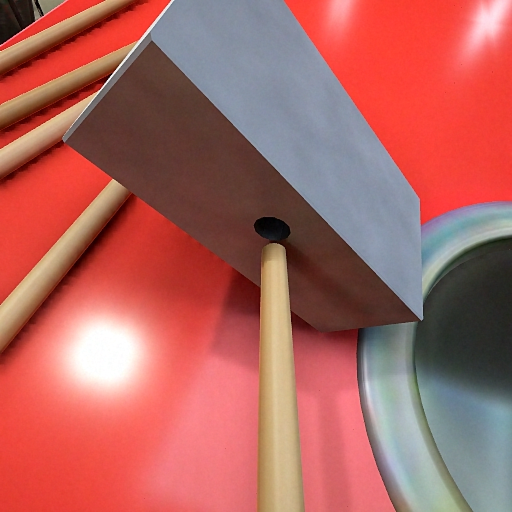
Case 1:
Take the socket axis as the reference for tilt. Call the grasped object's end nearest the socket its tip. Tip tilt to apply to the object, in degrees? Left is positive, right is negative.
-12°
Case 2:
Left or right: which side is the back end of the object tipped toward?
Right
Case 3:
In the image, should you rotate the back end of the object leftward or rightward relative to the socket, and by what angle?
Leftward, 12°
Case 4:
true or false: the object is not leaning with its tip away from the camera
false
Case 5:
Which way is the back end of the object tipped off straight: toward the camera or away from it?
The back end is tipped toward the camera.
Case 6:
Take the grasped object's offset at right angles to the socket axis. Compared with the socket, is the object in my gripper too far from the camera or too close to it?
It's too far from the camera.
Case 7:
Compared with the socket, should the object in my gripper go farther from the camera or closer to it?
It should go closer to the camera.
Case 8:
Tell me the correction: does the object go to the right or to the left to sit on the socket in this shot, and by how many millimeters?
To the left, 1 millimeter
